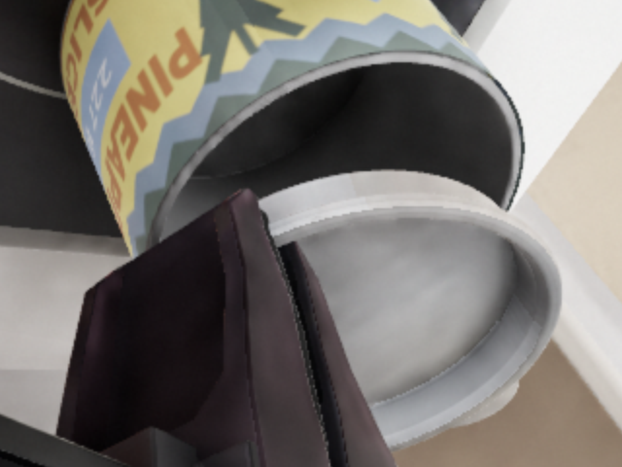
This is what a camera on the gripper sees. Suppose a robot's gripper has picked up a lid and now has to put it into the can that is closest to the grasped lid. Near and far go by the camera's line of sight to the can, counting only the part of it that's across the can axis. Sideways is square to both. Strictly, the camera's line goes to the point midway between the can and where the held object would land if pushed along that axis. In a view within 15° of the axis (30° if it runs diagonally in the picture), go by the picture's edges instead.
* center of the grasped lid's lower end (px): [337, 308]
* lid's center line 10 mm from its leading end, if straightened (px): [364, 356]
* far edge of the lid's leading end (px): [388, 392]
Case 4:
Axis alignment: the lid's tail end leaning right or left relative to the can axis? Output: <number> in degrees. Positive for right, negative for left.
-10
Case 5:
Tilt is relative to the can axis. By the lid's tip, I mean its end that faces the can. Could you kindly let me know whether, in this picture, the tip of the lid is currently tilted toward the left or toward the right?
The tip is tilted toward the right.
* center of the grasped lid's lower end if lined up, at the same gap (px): [365, 267]
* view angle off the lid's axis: 54°
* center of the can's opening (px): [342, 228]
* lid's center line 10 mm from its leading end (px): [353, 360]
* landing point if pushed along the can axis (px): [315, 269]
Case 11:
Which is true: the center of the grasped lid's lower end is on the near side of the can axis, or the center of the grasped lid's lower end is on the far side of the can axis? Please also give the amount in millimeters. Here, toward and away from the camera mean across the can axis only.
5.3 mm to the far side
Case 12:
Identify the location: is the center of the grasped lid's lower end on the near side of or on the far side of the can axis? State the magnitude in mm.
5.3 mm to the far side
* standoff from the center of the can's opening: 8.8 mm
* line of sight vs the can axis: 51°
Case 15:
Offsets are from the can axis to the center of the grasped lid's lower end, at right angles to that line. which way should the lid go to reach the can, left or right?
right
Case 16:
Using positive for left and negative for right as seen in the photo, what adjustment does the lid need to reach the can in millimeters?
-6.7 mm
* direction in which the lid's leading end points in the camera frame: [-0.21, -0.79, 0.58]
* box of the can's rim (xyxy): [159, 64, 512, 358]
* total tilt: 10°
